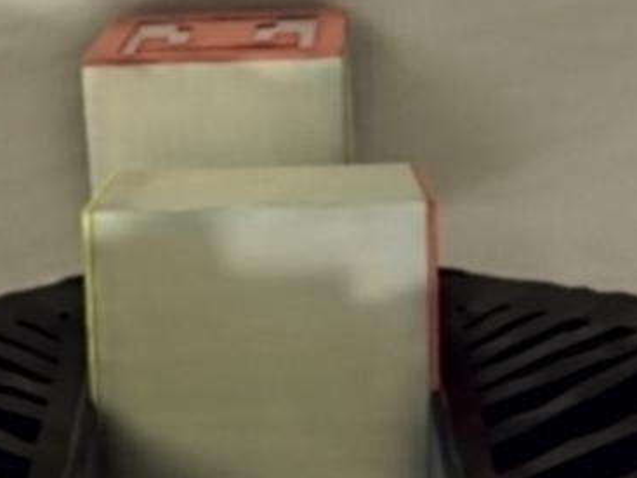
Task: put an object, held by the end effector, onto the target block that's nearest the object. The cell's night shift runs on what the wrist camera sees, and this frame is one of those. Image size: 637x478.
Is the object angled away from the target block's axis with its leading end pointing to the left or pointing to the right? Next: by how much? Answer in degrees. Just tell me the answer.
1° left

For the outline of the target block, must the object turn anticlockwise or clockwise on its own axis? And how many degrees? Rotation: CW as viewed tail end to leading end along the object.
1° anticlockwise

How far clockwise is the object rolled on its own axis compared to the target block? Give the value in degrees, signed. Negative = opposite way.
1

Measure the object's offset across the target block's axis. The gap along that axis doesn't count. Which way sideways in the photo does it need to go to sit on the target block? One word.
left

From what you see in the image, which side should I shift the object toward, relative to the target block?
The left

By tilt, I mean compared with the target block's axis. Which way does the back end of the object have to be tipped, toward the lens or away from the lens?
Away from the lens

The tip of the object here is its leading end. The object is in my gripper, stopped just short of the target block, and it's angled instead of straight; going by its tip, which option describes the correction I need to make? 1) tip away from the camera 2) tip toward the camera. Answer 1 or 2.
2

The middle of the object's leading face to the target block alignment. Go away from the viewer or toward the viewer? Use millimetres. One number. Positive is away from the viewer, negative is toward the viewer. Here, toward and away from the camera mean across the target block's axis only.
-3.2

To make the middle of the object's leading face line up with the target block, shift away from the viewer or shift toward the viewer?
toward

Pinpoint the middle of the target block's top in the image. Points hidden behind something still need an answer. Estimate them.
(219, 187)

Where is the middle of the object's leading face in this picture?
(269, 311)

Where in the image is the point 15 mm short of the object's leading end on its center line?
(267, 341)

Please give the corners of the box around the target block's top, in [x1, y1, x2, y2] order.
[79, 49, 354, 320]

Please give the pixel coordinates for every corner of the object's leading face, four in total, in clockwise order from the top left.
(112, 171), (417, 163), (423, 448), (124, 457)

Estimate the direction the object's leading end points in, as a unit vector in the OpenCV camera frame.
[-0.03, -0.16, 0.99]

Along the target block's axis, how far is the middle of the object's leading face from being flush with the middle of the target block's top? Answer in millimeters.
Can't tell exactly when looking along the axis: roughly 12 to 37 mm. A side view would settle it.

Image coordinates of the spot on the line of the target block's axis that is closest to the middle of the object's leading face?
(194, 259)

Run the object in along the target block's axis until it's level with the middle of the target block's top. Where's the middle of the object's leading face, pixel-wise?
(285, 233)

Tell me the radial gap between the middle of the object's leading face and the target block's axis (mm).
9.1
